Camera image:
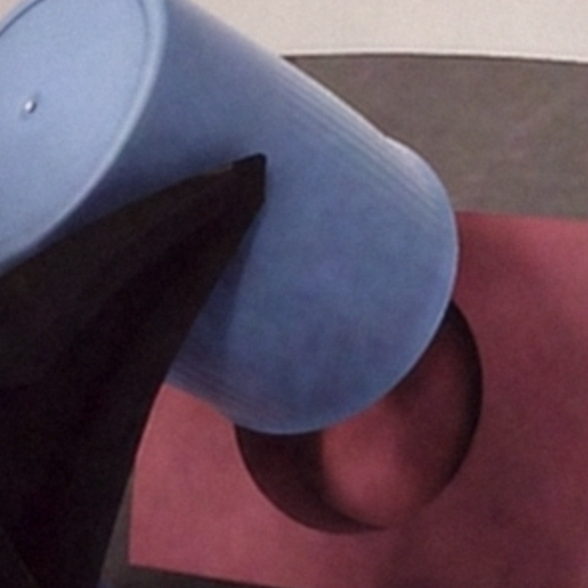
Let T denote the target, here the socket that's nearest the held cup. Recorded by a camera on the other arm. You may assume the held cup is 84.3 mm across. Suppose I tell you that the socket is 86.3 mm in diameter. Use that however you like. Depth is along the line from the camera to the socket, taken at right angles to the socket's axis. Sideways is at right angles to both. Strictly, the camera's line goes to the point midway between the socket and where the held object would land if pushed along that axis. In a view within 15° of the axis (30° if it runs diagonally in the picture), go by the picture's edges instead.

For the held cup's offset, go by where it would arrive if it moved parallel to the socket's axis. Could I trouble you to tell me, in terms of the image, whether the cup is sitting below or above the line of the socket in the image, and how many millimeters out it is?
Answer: Above, 29 mm
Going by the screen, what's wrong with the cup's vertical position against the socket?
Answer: It's high
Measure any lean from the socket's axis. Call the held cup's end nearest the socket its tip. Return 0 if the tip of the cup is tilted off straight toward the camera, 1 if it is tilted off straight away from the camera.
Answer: 0
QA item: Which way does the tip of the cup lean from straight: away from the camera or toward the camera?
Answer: The tip leans 3° toward the camera.
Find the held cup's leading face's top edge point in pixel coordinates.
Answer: (372, 135)
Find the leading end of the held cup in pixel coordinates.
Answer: (307, 277)
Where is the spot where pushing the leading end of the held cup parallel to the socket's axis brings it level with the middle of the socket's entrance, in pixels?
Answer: (373, 306)
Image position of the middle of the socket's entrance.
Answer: (349, 396)
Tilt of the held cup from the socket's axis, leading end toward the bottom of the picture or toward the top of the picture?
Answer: Down
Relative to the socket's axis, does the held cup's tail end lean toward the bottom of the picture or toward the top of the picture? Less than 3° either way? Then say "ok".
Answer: Up
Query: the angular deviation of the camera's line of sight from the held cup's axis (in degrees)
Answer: 34°
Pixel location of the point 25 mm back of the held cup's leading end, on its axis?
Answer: (260, 247)
